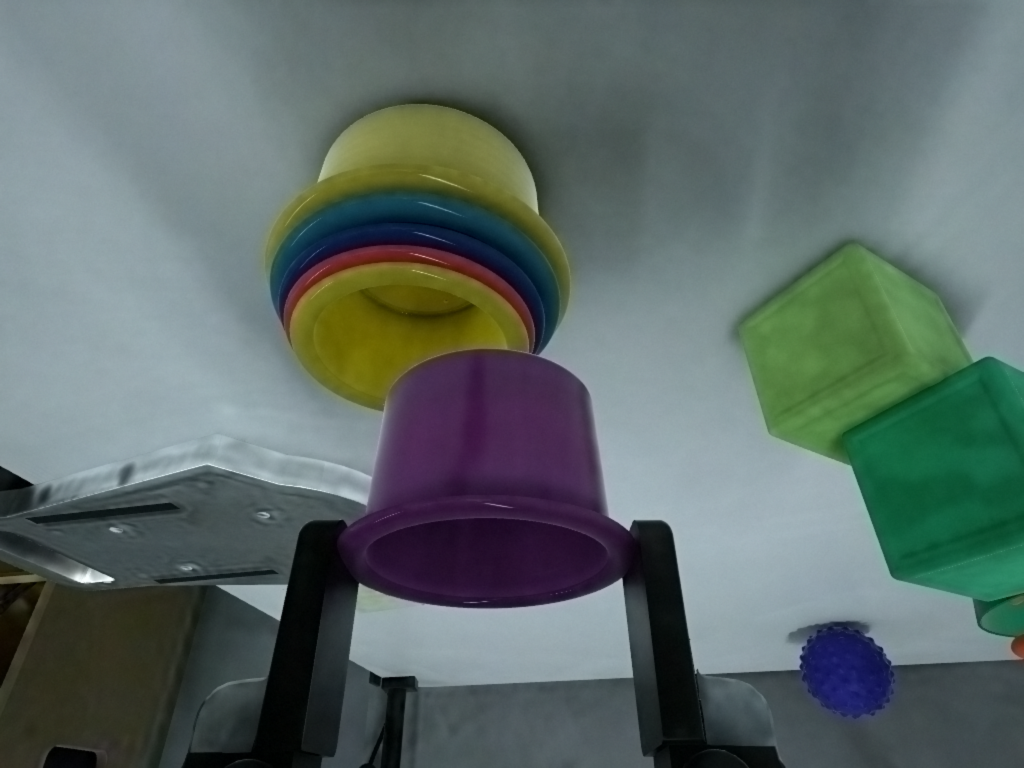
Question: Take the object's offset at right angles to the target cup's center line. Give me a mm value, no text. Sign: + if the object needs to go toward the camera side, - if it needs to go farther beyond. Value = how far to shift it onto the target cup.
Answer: -16.3

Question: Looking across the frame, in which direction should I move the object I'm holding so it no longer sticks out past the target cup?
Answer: To the left.

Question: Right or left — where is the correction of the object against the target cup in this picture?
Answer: Left

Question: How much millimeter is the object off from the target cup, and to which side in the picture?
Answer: 20.6 mm to the right
